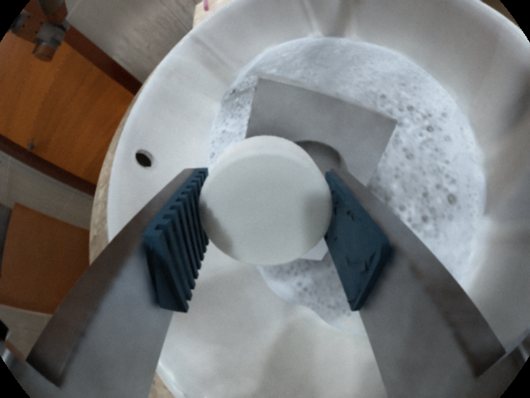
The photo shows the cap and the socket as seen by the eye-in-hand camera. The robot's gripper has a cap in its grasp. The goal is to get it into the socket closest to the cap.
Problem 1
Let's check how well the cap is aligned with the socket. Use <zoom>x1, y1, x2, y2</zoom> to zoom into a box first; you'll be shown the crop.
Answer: <zoom>100, 108, 390, 398</zoom>
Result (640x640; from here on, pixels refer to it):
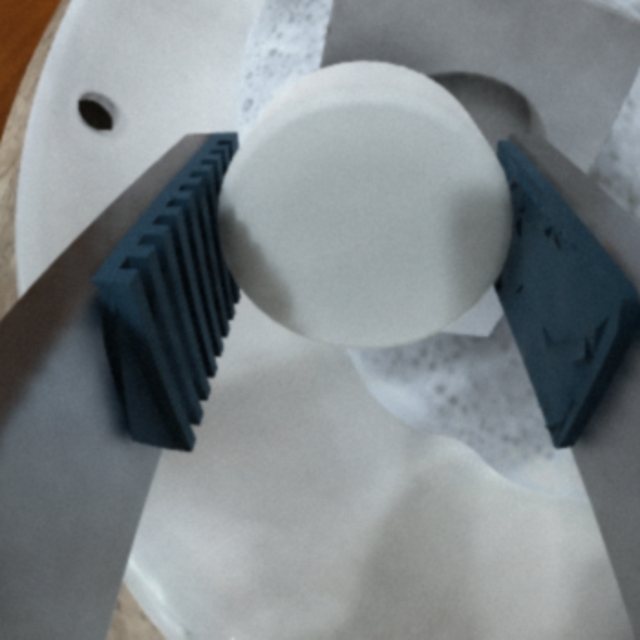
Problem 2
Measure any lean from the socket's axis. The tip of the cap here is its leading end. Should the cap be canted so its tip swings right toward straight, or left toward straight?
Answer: Right
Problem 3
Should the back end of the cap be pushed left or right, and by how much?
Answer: Left, 2°
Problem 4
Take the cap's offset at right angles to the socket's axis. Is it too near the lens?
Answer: Yes
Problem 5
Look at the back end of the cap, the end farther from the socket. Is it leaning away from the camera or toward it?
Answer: Toward it
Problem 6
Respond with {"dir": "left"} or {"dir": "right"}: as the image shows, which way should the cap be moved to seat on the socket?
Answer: {"dir": "right"}
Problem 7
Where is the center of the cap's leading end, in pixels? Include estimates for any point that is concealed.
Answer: [365, 180]
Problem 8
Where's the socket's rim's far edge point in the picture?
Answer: [456, 239]
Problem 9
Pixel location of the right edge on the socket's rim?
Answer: [548, 152]
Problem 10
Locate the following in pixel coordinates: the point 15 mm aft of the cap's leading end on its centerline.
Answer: [365, 221]
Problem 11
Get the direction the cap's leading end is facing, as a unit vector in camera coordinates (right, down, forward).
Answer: [0.00, -0.43, 0.90]
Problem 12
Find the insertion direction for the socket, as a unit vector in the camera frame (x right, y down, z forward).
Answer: [0.00, -0.62, 0.79]
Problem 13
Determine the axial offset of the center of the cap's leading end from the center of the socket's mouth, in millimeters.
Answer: 15.0
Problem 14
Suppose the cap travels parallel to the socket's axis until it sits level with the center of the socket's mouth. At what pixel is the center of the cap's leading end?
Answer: [365, 136]
